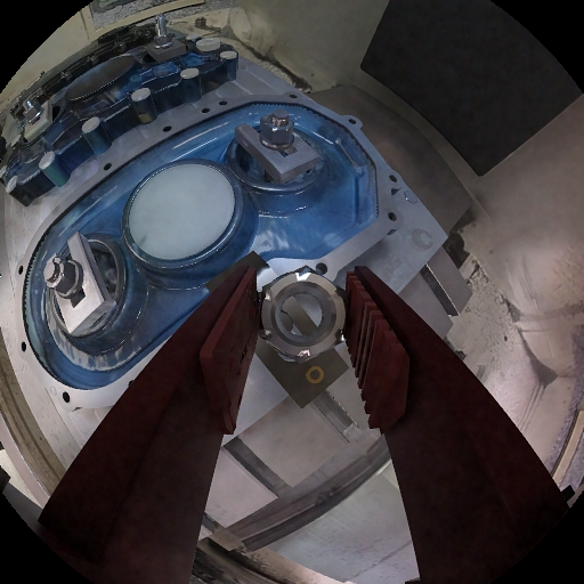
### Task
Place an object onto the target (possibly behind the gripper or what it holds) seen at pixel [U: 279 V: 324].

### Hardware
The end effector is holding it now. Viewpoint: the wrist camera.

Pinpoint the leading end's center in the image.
(301, 314)
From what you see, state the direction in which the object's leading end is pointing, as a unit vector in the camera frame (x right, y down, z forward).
[0.01, 0.10, 1.00]
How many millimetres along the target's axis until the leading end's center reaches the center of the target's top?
Can't tell exactly when looking along the axis: about 28 to 41 mm. A side view would settle it.
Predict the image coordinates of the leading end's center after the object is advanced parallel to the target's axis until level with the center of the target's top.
(287, 322)
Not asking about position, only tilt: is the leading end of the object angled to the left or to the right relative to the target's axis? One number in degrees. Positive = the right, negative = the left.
10
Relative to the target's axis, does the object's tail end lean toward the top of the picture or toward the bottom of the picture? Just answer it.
Down
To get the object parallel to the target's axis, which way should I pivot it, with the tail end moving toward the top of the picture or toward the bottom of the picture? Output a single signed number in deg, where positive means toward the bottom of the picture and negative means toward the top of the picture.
-6
